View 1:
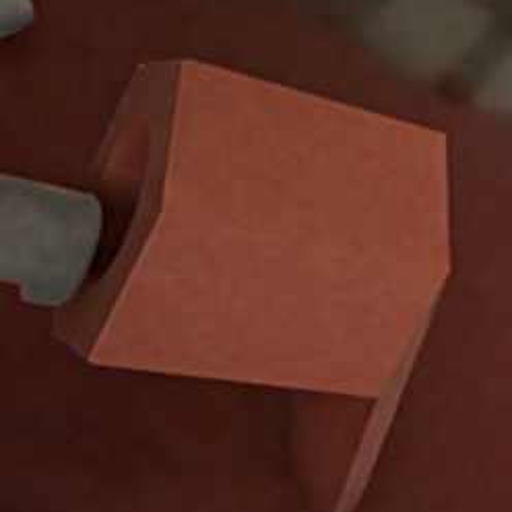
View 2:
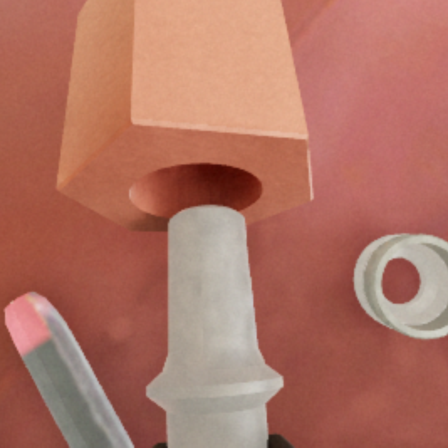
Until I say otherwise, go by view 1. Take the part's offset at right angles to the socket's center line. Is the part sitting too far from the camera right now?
Yes

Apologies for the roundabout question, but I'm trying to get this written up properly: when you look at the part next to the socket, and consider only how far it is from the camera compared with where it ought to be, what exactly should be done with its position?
Move it closer to the camera

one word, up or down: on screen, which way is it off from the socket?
down

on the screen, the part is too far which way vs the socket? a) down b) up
a

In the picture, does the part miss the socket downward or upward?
It misses downward in the picture.
